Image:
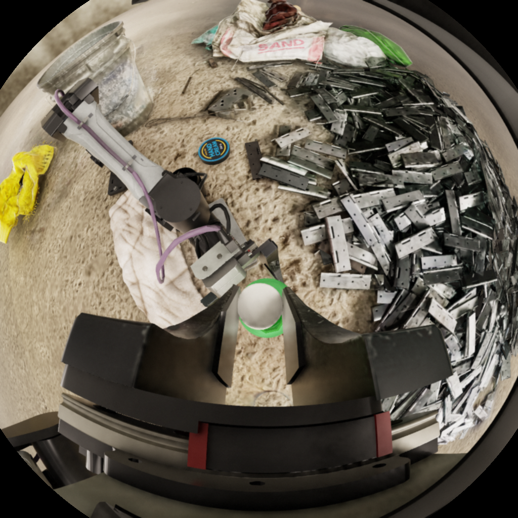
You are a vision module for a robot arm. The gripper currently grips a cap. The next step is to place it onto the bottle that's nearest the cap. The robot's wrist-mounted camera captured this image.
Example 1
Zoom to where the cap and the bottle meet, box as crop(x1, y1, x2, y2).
crop(220, 250, 320, 350)
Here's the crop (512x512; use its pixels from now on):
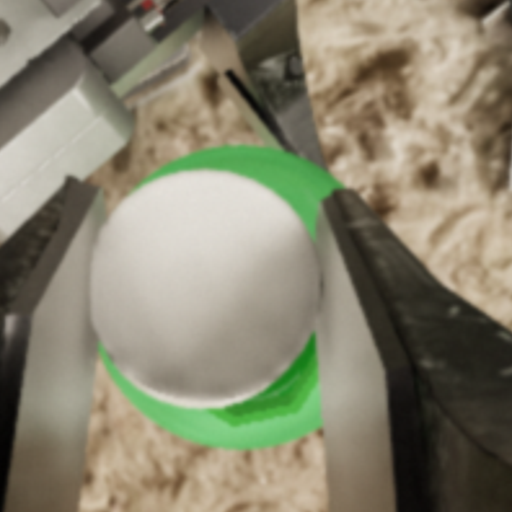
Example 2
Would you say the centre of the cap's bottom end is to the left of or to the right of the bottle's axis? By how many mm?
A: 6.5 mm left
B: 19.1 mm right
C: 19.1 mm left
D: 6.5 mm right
A
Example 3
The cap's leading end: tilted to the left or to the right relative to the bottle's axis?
left
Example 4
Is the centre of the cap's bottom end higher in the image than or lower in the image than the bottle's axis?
higher
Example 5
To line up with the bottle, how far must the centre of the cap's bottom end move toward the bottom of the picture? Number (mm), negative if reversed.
6.3
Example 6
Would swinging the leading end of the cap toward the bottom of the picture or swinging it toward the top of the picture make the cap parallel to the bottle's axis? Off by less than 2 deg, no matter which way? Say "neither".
up
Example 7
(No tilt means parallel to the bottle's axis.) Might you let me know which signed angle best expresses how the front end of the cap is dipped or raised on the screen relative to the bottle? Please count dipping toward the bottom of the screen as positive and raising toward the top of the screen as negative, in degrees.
+13°
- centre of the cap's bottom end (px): [201, 301]
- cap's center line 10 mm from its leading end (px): [203, 288]
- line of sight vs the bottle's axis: 6 deg
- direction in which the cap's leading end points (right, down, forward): [-0.02, 0.39, 0.92]
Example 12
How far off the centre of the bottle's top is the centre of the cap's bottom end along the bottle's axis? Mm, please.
Hard to tell from nearly end-on: about 0 to 15 mm. A side view would settle it.
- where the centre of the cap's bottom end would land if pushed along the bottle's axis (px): [202, 299]
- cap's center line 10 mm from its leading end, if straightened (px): [199, 306]
